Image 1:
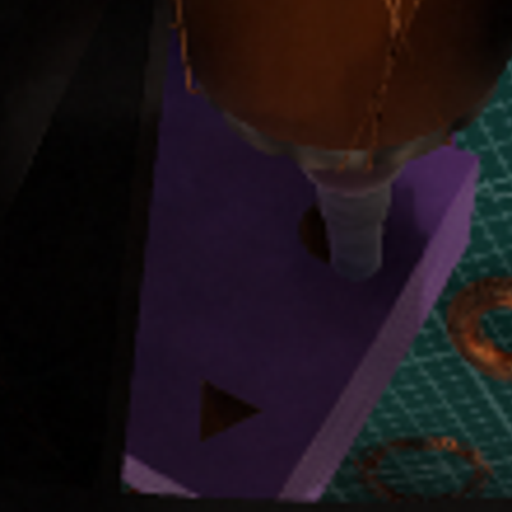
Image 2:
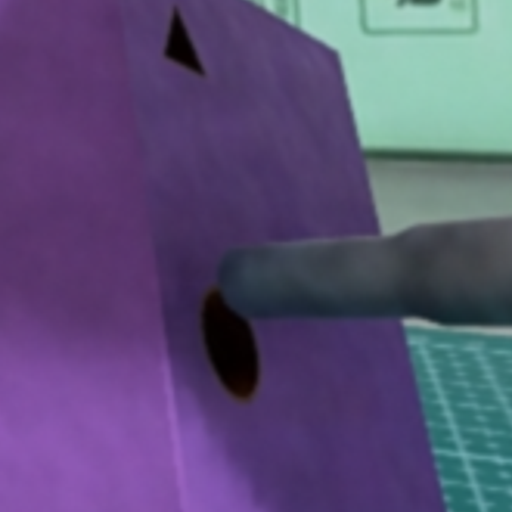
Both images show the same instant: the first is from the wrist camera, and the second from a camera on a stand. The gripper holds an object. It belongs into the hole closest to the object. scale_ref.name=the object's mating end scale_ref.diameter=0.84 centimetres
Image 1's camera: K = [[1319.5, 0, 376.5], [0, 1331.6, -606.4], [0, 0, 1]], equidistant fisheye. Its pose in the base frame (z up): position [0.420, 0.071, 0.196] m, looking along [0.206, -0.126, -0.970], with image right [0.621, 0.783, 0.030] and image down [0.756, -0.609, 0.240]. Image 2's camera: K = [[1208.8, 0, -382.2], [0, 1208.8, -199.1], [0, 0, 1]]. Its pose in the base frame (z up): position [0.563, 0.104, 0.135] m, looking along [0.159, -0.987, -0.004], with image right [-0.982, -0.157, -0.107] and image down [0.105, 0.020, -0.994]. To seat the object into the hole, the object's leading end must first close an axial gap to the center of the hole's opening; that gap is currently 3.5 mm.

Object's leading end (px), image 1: x=356, y=261
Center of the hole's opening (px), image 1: x=338, y=229
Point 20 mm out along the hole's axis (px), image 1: x=334, y=168
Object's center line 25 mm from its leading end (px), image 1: x=353, y=174
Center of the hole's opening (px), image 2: x=230, y=342
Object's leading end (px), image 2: x=230, y=283
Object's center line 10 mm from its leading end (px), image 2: x=344, y=278
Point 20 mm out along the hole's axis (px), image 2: x=463, y=329
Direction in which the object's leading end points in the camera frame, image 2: [-0.63, 0.32, 0.71]
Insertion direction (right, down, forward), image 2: [-0.62, 0.37, 0.70]
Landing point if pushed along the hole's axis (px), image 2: x=195, y=286
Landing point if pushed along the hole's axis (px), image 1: x=356, y=270
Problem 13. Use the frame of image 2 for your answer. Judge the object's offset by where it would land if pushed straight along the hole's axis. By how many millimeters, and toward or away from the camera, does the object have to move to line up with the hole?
4.0 mm away from the camera.
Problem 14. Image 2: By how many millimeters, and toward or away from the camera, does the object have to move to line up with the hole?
4.0 mm away from the camera.
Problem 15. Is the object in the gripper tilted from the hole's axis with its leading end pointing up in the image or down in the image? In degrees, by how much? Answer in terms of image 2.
Up, 2.6°
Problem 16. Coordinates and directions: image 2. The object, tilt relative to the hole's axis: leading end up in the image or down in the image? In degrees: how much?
Up, 2.6°
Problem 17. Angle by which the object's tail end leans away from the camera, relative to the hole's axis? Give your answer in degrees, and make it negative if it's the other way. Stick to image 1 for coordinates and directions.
2.7
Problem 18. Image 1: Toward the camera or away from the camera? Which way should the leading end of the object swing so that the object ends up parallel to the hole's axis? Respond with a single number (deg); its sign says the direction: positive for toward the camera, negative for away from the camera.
-2.7
